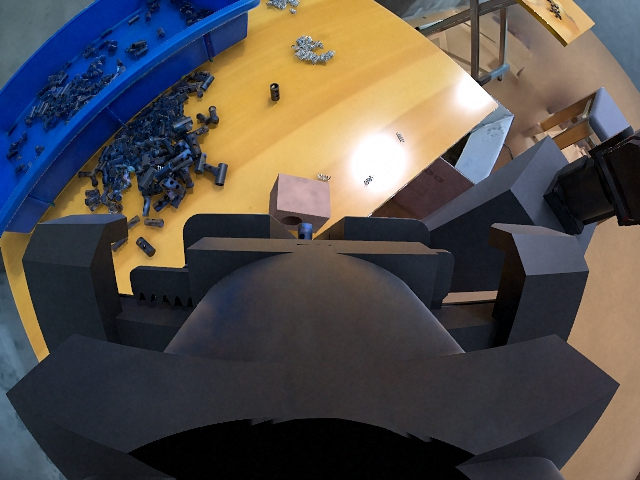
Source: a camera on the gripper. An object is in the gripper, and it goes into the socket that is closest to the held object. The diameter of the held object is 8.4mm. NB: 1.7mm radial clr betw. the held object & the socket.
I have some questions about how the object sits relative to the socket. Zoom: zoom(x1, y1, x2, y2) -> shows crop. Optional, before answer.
zoom(260, 180, 360, 280)
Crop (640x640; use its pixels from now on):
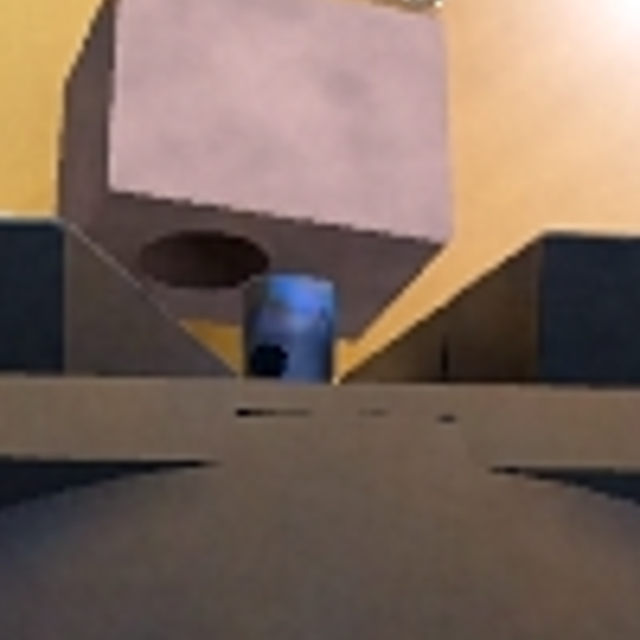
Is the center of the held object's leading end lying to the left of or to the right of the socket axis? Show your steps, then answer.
Leading end at [289, 283], socket at [203, 261]
Gap along the axis ≈ 2.3 mm
Pushed straight in, it lands at [289, 260]
Its miss has a component of 86.2 px to the right
Scale that way ≈ 11.28 px/mm
Offset = 86.2 / 11.28 = 7.6 mm
Answer: right
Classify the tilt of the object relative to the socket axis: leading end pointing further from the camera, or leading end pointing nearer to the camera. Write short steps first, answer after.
If it were straight, the object would be seen about 64° from end-on
It's seen about 81° from end-on
Its rear end leans 81 - 64 = 17° further from the camera, so its leading end points nearer to the camera
Answer: nearer
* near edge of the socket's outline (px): [202, 231]
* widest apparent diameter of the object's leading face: 96 px
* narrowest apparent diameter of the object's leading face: 15 px
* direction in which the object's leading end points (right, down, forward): [0.01, -0.99, 0.10]
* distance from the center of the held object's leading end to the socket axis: 7.7 mm
